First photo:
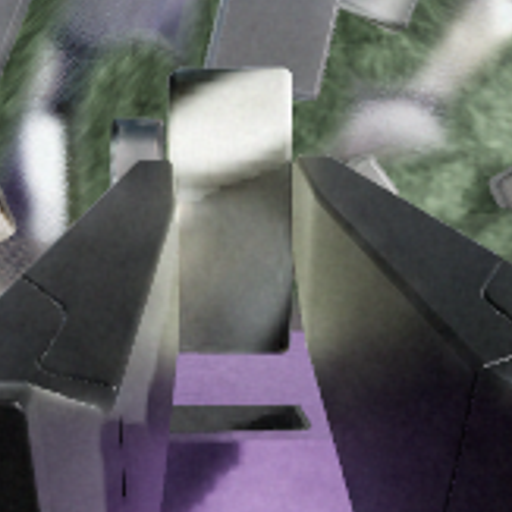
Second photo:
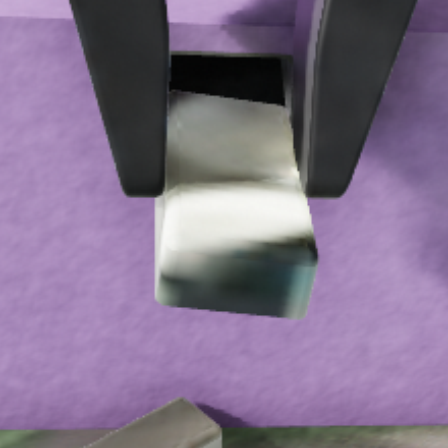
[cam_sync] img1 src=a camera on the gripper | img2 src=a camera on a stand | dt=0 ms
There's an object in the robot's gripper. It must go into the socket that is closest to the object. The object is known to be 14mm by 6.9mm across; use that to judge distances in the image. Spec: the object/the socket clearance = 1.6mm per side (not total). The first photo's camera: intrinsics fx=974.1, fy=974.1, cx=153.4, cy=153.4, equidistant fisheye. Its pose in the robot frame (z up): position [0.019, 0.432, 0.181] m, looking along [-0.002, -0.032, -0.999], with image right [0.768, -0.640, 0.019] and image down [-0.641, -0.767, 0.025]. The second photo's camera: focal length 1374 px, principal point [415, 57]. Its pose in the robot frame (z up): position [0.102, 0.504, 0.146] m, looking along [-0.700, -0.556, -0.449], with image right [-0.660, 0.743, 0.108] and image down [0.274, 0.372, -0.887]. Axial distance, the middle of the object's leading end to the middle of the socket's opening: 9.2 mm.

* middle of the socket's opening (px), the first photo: [230, 418]
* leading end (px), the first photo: [231, 348]
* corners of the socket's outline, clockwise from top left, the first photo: [159, 406], [293, 405], [306, 429], [161, 430]
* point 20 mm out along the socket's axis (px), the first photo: [234, 257]
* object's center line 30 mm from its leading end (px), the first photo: [230, 95]
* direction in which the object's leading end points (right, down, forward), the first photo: [0.02, 0.99, 0.11]
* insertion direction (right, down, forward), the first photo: [-0.01, 1.00, 0.03]
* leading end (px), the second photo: [222, 122]
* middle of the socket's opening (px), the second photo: [218, 93]
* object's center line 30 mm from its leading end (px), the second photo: [237, 262]
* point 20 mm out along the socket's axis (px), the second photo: [221, 185]
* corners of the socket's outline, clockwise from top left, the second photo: [145, 53], [294, 58], [288, 132], [143, 129]
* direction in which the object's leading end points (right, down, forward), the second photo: [-0.17, -0.39, 0.91]
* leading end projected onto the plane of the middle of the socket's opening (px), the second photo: [221, 82]
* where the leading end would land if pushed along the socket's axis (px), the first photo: [229, 421]

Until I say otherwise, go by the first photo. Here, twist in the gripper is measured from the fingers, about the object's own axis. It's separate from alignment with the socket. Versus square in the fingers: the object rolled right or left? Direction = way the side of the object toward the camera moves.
left

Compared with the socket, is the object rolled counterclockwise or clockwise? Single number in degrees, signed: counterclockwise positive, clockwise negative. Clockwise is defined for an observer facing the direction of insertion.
-8

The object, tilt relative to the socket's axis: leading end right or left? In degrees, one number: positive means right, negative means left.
+1

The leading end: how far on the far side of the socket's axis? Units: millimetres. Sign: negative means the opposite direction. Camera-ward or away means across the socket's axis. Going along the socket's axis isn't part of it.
-1.5

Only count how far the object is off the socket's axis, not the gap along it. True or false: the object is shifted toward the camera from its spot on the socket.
True

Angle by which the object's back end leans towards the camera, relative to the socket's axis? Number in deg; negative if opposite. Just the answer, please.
+5

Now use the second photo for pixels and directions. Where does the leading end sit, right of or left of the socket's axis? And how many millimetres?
right, 0.3 mm

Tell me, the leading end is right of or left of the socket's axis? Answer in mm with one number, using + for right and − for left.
+0.3

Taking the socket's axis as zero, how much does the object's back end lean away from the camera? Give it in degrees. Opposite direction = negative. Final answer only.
-5

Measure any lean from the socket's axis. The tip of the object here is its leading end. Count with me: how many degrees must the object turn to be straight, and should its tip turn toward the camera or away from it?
5 degrees, toward the camera.

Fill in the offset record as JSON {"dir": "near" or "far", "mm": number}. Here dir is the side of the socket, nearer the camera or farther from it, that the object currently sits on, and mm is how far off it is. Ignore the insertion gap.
{"dir": "near", "mm": 1.5}

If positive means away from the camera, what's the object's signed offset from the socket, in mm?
-1.5 mm
